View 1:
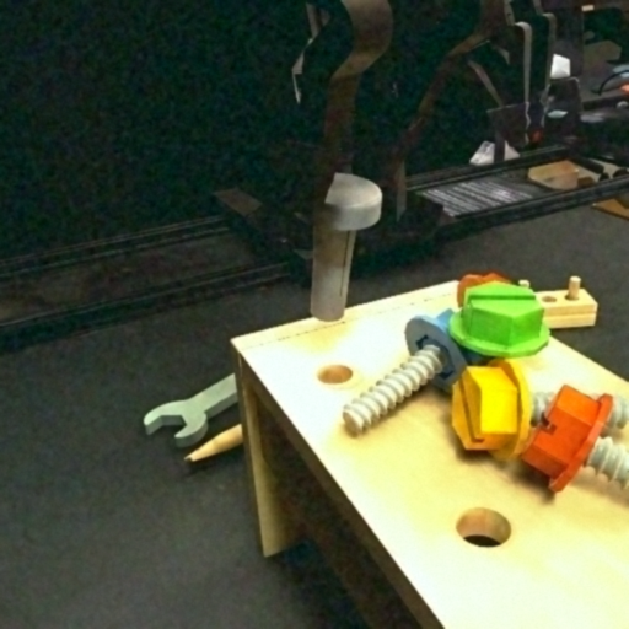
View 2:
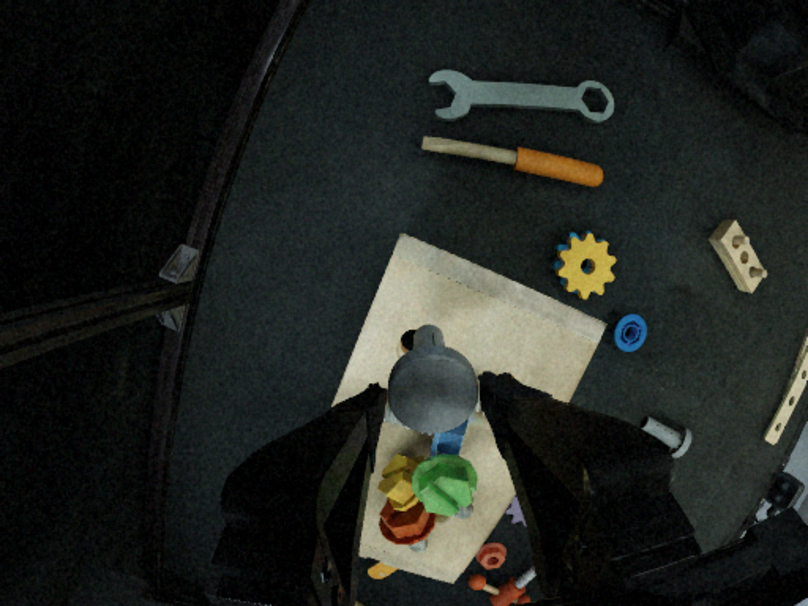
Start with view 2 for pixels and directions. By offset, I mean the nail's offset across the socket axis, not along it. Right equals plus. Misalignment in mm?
6.9 mm

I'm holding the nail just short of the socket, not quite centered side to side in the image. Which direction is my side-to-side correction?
Leftward.

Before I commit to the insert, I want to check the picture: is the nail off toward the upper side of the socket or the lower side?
It's off toward the upper side in the picture.

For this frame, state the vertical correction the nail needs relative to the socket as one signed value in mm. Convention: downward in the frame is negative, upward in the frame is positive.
-8.7 mm

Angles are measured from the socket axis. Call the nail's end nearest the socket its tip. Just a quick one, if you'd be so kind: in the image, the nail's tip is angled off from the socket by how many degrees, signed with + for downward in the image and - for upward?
-9°

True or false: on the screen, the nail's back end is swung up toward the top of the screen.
False

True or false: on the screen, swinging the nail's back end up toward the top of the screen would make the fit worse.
False
